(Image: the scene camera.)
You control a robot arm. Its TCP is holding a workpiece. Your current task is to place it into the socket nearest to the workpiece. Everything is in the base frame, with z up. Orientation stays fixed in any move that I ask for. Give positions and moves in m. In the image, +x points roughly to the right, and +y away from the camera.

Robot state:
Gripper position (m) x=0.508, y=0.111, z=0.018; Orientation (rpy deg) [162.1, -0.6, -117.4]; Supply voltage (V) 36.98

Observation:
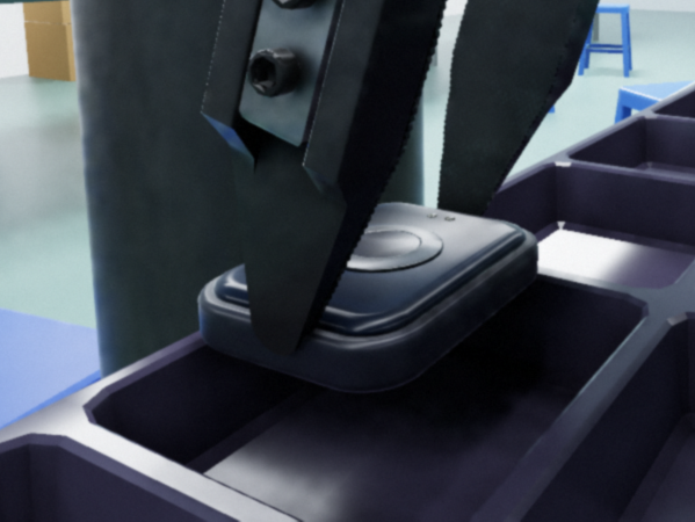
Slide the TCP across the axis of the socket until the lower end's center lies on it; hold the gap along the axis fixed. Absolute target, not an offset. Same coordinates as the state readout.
x=0.512, y=0.096, z=0.018

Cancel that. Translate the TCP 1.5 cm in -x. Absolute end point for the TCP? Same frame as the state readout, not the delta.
x=0.493, y=0.111, z=0.018
